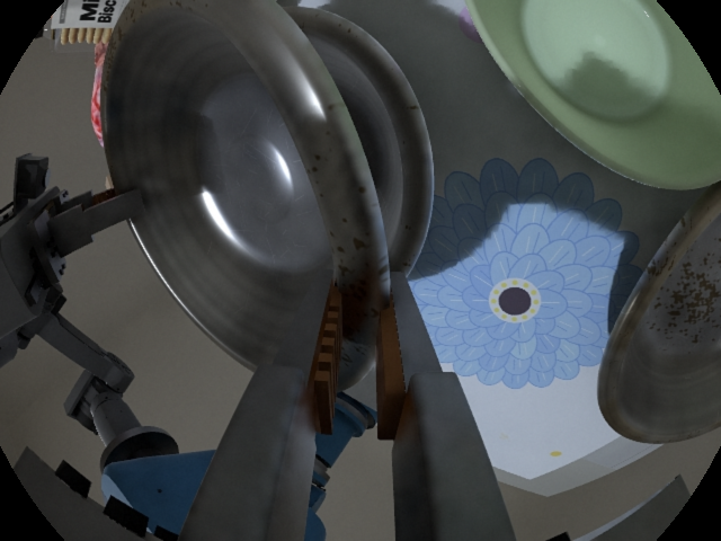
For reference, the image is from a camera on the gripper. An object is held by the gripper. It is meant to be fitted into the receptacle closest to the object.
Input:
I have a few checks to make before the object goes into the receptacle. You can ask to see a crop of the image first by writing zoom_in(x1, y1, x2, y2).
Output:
zoom_in(80, 0, 520, 440)
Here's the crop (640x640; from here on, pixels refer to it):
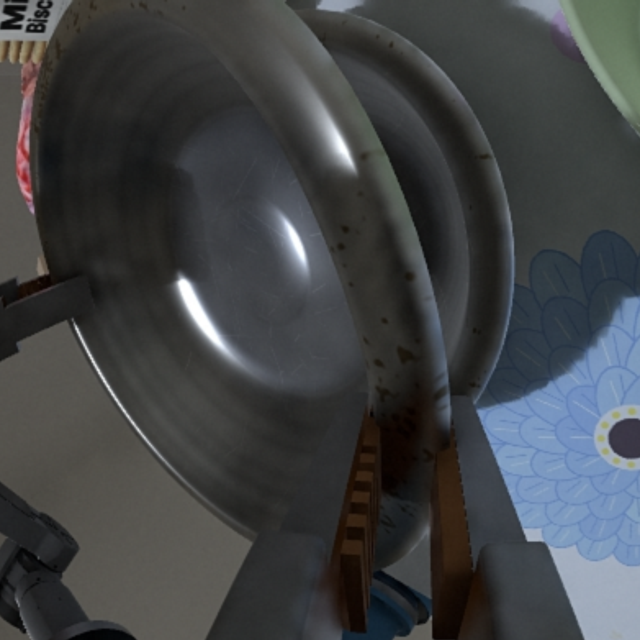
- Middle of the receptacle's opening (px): (262,262)
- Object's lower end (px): (258,262)
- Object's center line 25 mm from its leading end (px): (202,291)
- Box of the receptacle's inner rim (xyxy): [157, 38, 475, 447]
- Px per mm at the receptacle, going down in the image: 2.6
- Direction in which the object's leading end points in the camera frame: [0.48, -0.55, 0.68]
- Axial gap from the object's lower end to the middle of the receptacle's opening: 7.8 mm
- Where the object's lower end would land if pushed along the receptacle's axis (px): (274,257)

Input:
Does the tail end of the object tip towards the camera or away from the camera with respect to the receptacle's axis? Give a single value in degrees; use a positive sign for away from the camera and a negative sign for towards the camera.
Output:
1

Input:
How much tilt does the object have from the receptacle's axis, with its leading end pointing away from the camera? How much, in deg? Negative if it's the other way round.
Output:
-1

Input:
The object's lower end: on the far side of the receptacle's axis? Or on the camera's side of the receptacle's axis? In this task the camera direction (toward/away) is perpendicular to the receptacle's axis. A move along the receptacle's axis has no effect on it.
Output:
Camera's side

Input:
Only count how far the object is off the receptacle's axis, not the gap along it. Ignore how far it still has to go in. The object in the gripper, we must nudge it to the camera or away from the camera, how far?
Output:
Away from the camera, 8.0 mm.

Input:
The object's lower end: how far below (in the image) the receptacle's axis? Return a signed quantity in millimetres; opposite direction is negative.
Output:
-0.3
